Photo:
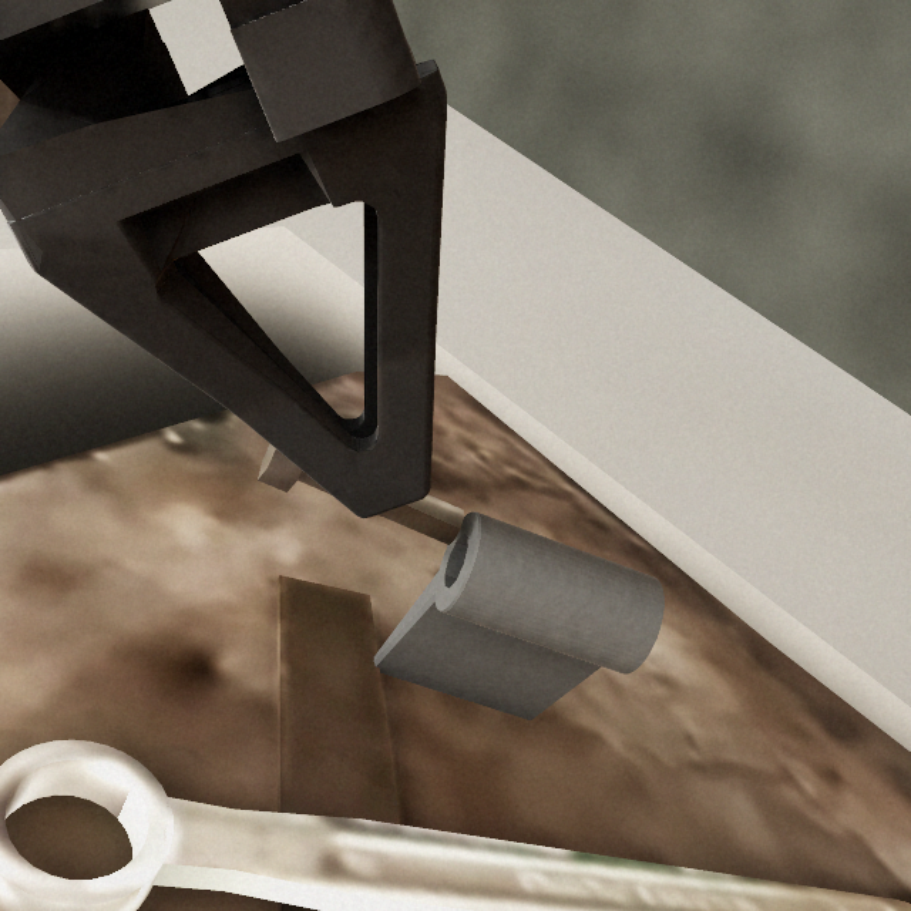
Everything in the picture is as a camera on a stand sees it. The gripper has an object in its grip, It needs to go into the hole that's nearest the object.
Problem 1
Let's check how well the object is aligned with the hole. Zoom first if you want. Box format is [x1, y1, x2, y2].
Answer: [370, 450, 570, 650]
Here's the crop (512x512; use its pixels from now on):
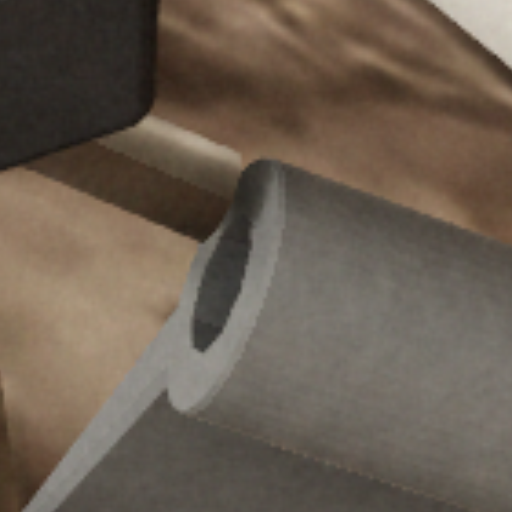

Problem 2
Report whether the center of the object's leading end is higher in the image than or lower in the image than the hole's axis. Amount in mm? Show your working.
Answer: Leading end at (217, 197), hole at (220, 283)
Gap along the axis ≈ 2.8 mm
Pushed straight in, it lands at (250, 209)
Its miss has a component of 79.9 px up in the image
Scale that way ≈ 12.95 px/mm
Offset = 79.9 / 12.95 = 6.2 mm
=> higher, 6.2 mm

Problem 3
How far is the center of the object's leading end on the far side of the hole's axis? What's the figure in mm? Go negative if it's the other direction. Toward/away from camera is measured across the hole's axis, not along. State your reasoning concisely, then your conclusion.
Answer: Leading end at (217, 197), hole at (220, 283)
Gap along the axis ≈ 2.8 mm
Pushed straight in, it lands at (250, 209)
Its miss has a component of 3.1 px toward the camera
Scale that way ≈ 3.53 px/mm
Offset = 3.1 / 3.53 = 0.9 mm
=> -0.9

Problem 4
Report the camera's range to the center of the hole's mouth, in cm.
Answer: 21.7 cm

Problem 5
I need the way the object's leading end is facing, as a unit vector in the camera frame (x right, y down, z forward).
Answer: [0.88, 0.40, 0.27]

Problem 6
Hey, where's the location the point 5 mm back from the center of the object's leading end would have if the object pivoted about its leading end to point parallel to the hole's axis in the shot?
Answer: (157, 175)
